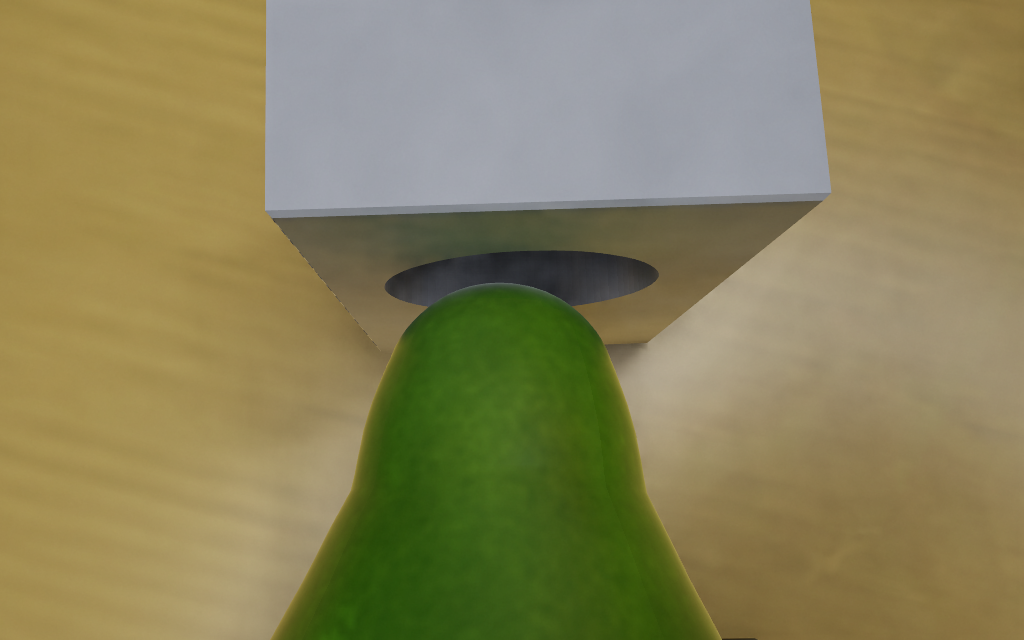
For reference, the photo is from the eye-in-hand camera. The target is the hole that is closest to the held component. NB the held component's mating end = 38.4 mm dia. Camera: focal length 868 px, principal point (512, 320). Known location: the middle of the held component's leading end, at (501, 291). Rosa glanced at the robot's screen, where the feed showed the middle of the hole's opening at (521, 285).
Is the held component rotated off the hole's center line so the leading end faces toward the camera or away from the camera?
away
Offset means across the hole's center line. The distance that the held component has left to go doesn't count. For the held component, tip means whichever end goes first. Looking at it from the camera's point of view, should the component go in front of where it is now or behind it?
behind
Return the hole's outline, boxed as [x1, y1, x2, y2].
[384, 250, 658, 311]
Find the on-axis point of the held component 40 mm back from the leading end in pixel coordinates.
(497, 597)
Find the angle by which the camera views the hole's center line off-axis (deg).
77.7°
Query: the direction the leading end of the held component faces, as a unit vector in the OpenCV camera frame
[0.01, -0.97, 0.26]
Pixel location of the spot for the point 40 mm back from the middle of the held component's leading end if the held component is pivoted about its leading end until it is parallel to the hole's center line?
(513, 594)
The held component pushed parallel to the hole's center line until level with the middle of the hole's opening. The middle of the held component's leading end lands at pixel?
(500, 275)
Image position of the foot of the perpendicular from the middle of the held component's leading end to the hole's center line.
(522, 300)
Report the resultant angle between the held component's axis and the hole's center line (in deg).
5.9°
